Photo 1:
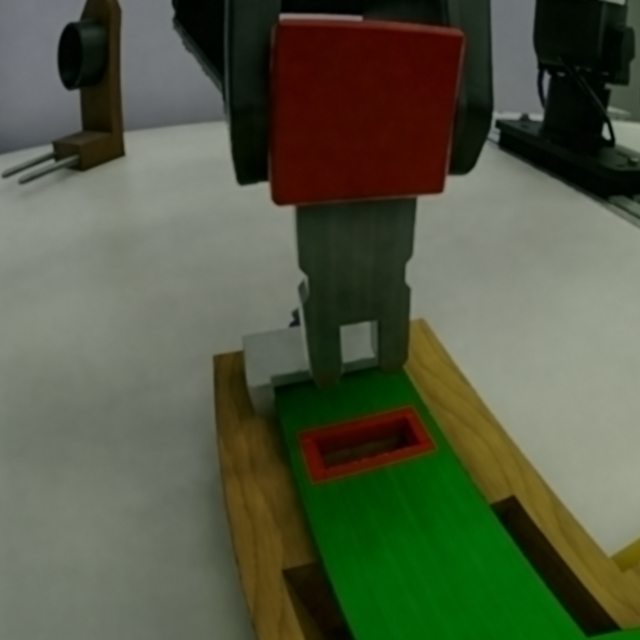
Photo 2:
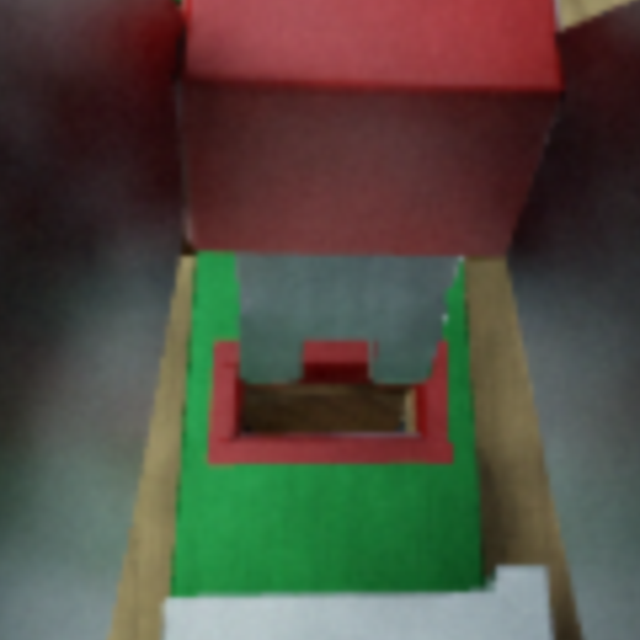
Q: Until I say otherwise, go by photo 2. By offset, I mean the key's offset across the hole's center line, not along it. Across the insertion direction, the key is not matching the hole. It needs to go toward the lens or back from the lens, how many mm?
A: Back from the lens, 2.4 mm.
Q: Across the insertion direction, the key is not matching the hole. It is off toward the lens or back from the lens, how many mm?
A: Toward the lens, 2.4 mm.
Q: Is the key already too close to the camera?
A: Yes
